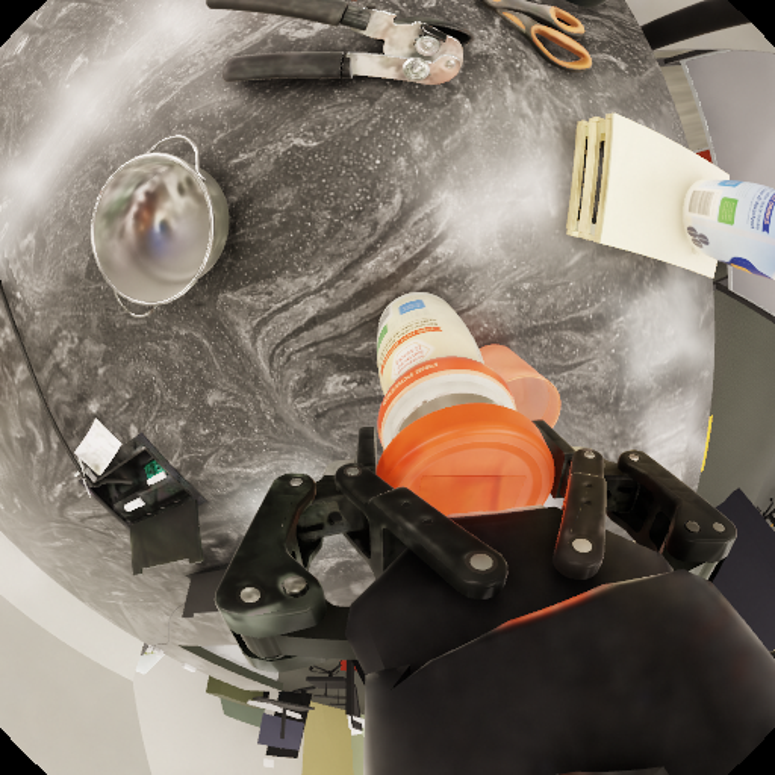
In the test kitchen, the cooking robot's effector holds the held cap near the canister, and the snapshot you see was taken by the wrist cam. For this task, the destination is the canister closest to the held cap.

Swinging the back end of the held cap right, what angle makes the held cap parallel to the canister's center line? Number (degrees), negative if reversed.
1
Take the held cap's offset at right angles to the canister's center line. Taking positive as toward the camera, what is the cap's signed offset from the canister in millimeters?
+8 mm
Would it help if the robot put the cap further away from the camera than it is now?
Yes
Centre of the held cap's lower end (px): (463, 477)
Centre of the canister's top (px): (454, 445)
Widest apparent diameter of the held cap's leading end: 174 px
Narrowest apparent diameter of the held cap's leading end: 124 px
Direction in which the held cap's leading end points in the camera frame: [-0.03, -0.48, 0.87]
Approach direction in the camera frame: [-0.04, -0.49, 0.87]
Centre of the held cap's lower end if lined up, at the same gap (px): (468, 489)
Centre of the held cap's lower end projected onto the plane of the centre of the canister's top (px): (450, 433)
